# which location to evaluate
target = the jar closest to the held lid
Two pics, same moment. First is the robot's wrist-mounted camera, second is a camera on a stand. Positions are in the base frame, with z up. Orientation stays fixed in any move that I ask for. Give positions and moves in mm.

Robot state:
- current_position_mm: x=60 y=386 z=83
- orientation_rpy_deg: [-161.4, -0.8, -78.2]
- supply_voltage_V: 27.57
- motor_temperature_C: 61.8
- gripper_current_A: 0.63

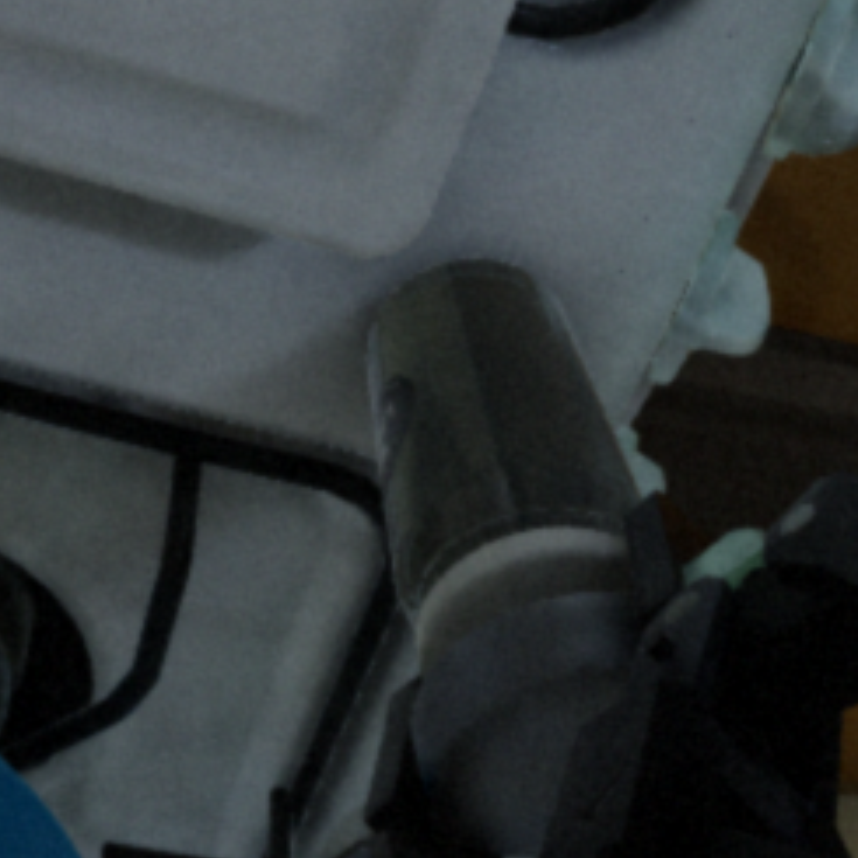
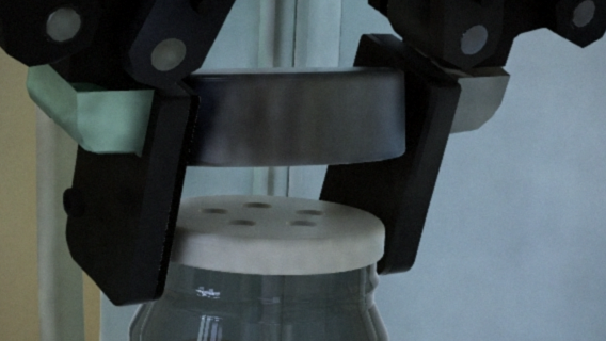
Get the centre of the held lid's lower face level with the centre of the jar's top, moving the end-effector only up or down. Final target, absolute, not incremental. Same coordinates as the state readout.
x=60 y=386 z=73
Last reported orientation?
[-161.4, -0.8, -78.2]
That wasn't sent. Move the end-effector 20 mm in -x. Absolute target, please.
x=40 y=386 z=83
